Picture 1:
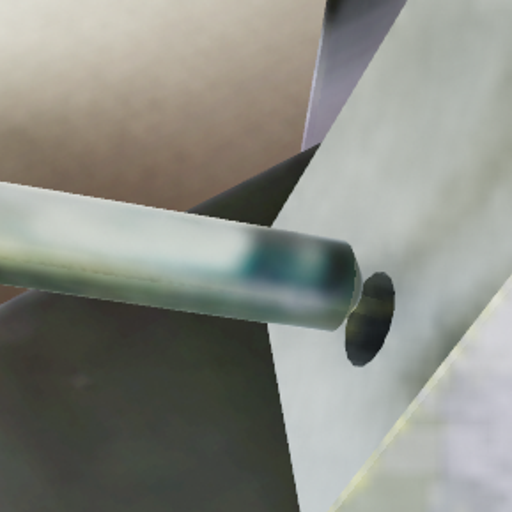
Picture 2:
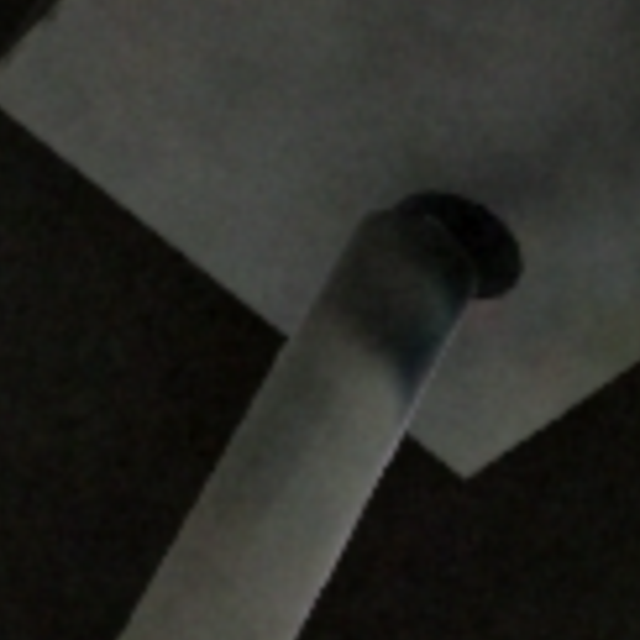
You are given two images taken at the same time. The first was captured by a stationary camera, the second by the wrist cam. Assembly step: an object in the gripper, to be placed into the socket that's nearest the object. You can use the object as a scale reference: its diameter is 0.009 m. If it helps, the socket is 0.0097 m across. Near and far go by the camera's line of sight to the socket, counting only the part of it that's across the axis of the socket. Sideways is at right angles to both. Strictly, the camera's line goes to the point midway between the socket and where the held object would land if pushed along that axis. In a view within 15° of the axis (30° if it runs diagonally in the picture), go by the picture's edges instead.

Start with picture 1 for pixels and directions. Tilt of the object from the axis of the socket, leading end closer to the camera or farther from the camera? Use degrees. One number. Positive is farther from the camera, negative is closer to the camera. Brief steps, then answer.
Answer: If it were straight, the object would be seen about 64° from end-on
It's seen about 67° from end-on
Its rear end leans 67 - 64 = 3° farther from the camera, so its leading end points closer to the camera
=> -3
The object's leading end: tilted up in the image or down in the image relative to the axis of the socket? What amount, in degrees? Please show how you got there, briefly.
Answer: Leading end at (354, 289)
30 mm back along its center line: (57, 242)
If it were straight, that would be at (68, 204)
The difference has a component of 39.6 px down in the image
At about 11.04 px/mm, that's 39.6 / 11.04 = 3.6 mm
Its rear end leans asin(3.6 / 30) = 7° that way, so its leading end points up in the image
=> 7° up
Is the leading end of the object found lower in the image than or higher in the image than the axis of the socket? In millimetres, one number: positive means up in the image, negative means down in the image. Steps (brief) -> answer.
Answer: Leading end at (354, 289), socket at (369, 319)
Gap along the axis ≈ 1.9 mm
Pushed straight in, it lands at (371, 294)
Its miss has a component of 24.9 px up in the image
Scale that way ≈ 10.09 px/mm
Offset = 24.9 / 10.09 = 2.5 mm
=> 2.5
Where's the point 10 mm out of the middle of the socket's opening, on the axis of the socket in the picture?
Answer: (280, 293)
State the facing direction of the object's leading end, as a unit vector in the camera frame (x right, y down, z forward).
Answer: [0.93, 0.09, 0.36]
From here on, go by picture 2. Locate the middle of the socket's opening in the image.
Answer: (454, 246)
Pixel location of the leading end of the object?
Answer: (426, 235)
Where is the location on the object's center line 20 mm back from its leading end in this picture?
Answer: (297, 474)
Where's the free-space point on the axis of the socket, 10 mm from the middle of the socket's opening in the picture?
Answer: (399, 351)
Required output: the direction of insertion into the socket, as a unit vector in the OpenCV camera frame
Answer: [0.34, -0.58, 0.74]
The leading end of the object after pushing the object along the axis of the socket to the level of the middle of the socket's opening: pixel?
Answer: (437, 215)
